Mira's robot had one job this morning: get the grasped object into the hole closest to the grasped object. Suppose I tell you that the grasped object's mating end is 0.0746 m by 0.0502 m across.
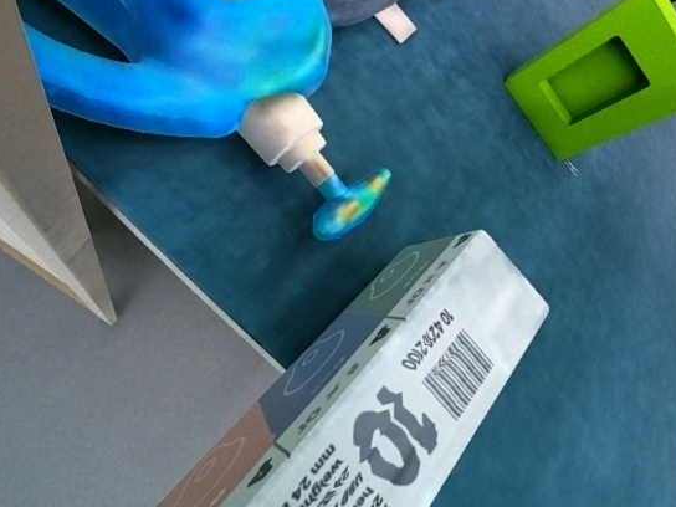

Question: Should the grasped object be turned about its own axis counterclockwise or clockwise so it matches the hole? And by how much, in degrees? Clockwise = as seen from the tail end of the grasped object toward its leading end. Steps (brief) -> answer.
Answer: Across its leading end, its midline runs from (441, 237) to (497, 306)
Matched to the hole, that would run from (442, 236) to (496, 306)
So it's rolled about 2° counterclockwise
So: clockwise, 2°
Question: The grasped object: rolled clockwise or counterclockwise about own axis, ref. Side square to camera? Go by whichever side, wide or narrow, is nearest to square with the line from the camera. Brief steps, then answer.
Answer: Across its leading end, its midline runs from (441, 237) to (497, 306)
Square to the camera, that would run from (433, 243) to (508, 303)
So it's rolled about 26° clockwise
So: clockwise
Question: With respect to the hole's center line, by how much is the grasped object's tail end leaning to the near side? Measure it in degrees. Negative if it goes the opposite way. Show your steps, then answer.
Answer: If it were straight, the grasped object would be seen about 54° from end-on
It's seen about 62° from end-on
Its tail end leans 62 - 54 = 8° to the far side, so its leading end points to the near side
So: -8
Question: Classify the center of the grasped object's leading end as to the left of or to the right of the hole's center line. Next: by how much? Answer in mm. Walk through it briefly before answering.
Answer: Leading end at (469, 272), hole at (590, 84)
Gap along the axis ≈ 249.7 mm
Pushed straight in, it lands at (583, 81)
Its miss has a component of 8.1 px left
Scale that way ≈ 1.15 px/mm
Offset = 8.1 / 1.15 = 7.0 mm
So: left, 7.0 mm
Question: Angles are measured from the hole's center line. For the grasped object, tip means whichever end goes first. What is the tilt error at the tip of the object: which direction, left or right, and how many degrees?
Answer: Right, 7°
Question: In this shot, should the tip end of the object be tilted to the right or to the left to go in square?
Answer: It should be tilted to the left.
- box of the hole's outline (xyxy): [537, 33, 652, 126]
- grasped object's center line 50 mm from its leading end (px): (409, 347)
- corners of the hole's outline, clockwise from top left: (537, 83), (619, 33), (652, 85), (567, 126)
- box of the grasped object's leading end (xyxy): [407, 225, 552, 308]
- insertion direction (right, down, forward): [0.54, -0.60, 0.59]
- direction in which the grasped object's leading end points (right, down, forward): [0.64, -0.61, 0.46]
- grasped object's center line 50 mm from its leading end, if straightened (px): (422, 351)
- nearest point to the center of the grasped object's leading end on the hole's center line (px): (481, 280)
